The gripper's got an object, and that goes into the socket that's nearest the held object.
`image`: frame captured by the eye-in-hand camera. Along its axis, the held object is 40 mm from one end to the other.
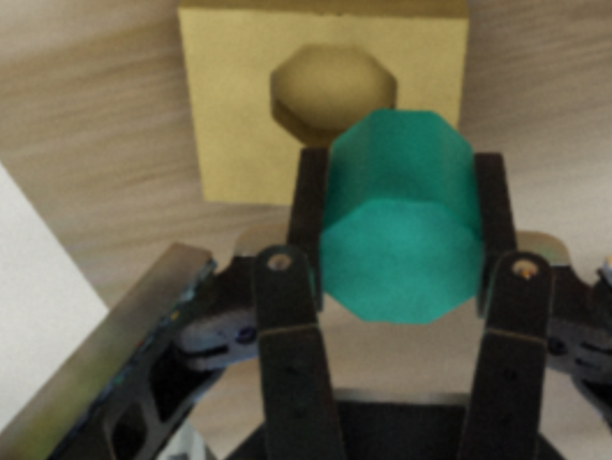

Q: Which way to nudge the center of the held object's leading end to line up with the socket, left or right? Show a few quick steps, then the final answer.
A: Leading end at (401, 168), socket at (333, 99)
Gap along the axis ≈ 33.8 mm
Pushed straight in, it lands at (403, 102)
Its miss has a component of 70.2 px right
Scale that way ≈ 3.28 px/mm
Offset = 70.2 / 3.28 = 21.4 mm
Answer: Left
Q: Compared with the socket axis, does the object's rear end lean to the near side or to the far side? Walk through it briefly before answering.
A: If it were straight, the object would be seen about 37° from end-on
It's seen about 34° from end-on
Its rear end leans 37 - 34 = 3° to the near side, so its leading end points to the far side
Answer: Near side
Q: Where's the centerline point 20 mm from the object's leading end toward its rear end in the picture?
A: (400, 213)
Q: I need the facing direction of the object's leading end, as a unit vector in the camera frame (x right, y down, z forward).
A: [0.04, -0.56, 0.83]
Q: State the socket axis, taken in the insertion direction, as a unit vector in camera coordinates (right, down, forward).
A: [0.05, -0.60, 0.80]
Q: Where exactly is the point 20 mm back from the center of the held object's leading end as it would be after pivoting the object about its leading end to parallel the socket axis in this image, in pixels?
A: (399, 216)
